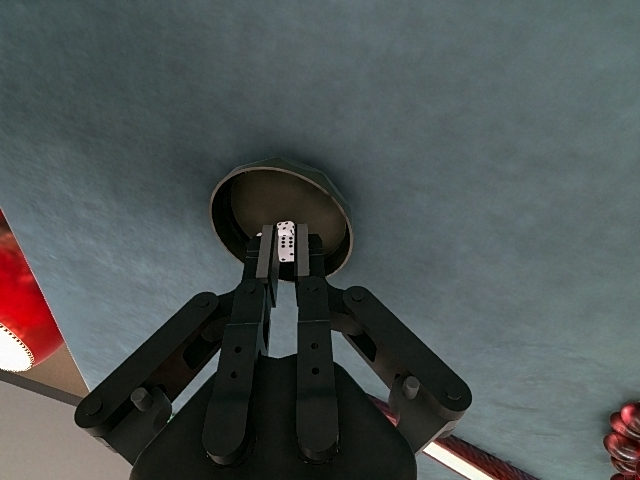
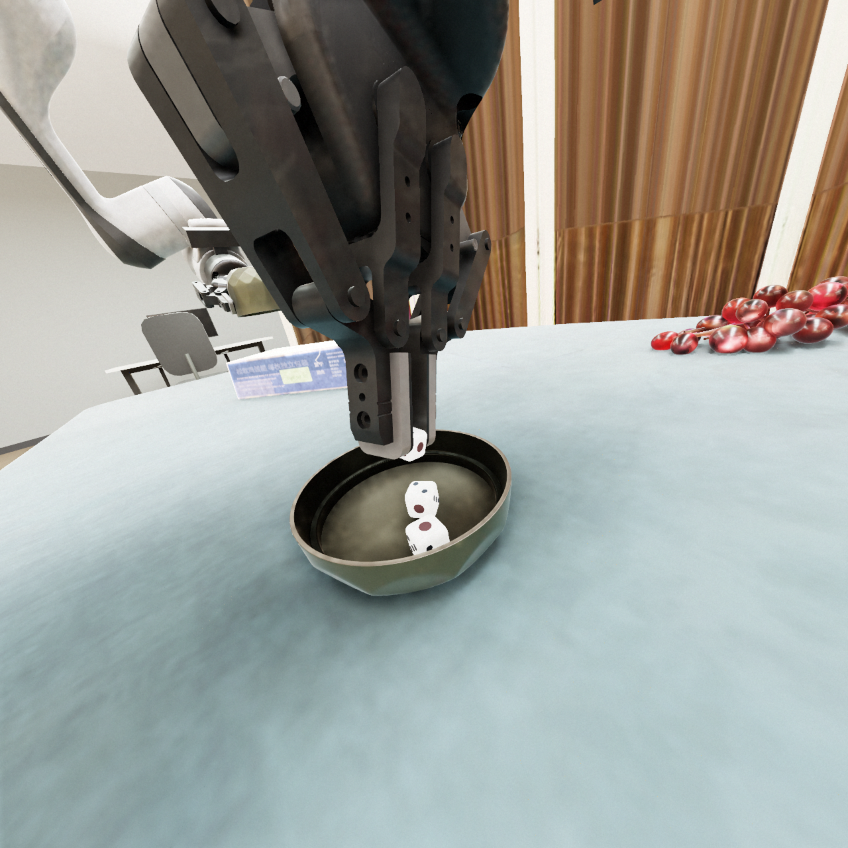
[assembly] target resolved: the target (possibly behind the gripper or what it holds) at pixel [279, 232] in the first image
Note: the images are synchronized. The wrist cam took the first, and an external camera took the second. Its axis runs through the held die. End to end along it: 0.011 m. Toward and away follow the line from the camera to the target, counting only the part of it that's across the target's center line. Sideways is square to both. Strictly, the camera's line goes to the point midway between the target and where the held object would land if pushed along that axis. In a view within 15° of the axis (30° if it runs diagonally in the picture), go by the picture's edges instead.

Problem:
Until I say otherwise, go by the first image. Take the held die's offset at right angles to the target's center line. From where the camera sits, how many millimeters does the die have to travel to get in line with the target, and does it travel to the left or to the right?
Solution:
6 mm, to the left

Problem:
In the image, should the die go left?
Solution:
Yes

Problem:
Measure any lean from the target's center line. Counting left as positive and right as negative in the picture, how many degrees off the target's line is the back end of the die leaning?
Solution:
-18°

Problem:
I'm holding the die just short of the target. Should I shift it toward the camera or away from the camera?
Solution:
I should shift it away from the camera.

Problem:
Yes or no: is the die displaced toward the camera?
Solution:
Yes

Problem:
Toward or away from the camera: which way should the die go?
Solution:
Away from the camera

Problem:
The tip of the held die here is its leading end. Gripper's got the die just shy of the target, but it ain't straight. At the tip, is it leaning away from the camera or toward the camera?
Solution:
Toward

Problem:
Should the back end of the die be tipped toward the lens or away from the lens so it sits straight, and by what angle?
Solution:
Toward the lens, 4°

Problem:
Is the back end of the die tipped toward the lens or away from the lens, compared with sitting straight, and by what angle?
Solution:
Away from the lens, 4°
